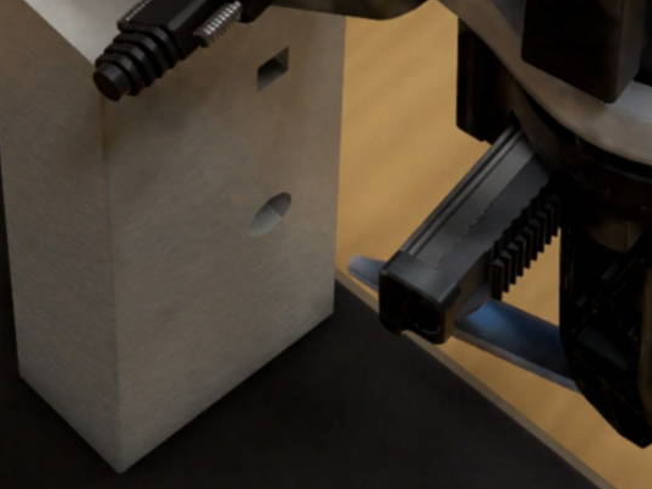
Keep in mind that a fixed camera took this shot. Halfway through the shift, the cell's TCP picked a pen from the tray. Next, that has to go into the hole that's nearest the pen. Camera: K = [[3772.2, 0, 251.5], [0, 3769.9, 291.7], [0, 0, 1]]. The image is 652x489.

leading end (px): [353, 264]
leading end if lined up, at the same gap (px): [347, 285]
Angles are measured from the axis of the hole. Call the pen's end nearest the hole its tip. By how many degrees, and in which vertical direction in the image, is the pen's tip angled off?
17° down
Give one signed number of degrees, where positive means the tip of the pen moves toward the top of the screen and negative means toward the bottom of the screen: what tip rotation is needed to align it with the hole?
17
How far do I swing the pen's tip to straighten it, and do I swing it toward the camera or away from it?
11°, toward the camera
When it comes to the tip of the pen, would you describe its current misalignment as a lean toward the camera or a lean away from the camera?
Away
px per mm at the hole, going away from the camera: 2.2
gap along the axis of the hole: 21 mm
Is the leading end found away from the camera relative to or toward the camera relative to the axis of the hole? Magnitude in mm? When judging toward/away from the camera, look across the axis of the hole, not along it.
toward, 5 mm
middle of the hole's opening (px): [270, 214]
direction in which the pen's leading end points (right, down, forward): [-0.77, -0.33, 0.55]
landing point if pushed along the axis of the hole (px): [276, 192]
